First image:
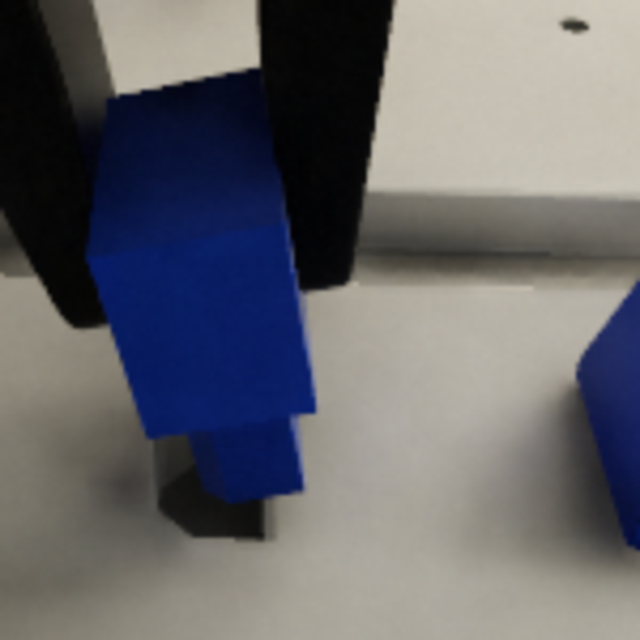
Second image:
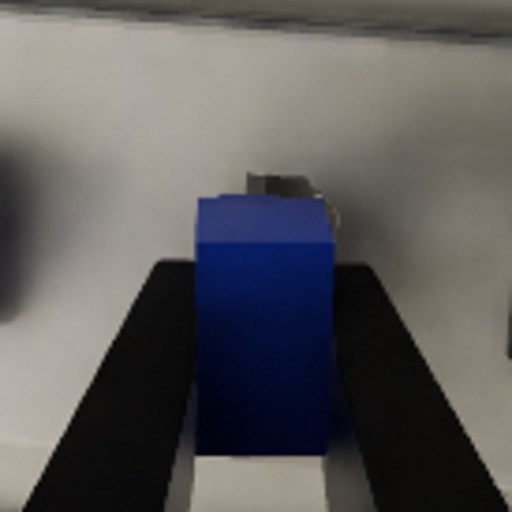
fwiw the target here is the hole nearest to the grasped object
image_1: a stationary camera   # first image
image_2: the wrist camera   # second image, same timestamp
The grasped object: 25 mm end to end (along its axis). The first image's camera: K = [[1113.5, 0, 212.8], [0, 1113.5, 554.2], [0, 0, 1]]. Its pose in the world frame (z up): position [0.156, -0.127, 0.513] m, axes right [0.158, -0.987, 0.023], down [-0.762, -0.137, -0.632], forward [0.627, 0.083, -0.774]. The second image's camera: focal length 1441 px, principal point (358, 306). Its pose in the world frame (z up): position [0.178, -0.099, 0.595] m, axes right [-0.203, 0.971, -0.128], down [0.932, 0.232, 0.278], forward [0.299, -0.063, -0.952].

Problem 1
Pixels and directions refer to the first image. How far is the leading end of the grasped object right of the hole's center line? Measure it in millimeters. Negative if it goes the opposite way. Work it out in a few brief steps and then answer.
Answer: Leading end at (250, 429), hole at (214, 454)
Gap along the axis ≈ 2.7 mm
Pushed straight in, it lands at (249, 451)
Its miss has a component of 34.8 px right
Scale that way ≈ 11.67 px/mm
Offset = 34.8 / 11.67 = 3.0 mm
Final answer: 3.0

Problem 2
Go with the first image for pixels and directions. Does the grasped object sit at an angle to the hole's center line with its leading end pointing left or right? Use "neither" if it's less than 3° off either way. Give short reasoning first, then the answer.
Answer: Leading end at (250, 429)
20 mm back along its center line: (201, 222)
If it were straight, that would be at (264, 223)
The difference has a component of 63.2 px left
At about 14.2 px/mm, that's 63.2 / 14.2 = 4.5 mm
Its back end leans asin(4.5 / 20) = 13° that way, so its leading end points right
Final answer: right
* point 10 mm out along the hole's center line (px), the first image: (217, 365)
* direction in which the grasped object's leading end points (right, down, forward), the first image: [0.20, 0.65, 0.73]
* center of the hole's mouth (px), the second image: (288, 260)
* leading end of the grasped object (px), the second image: (256, 268)
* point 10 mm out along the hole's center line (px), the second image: (271, 285)
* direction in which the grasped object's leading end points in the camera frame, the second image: [-0.09, -0.33, 0.94]
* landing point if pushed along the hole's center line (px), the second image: (261, 262)
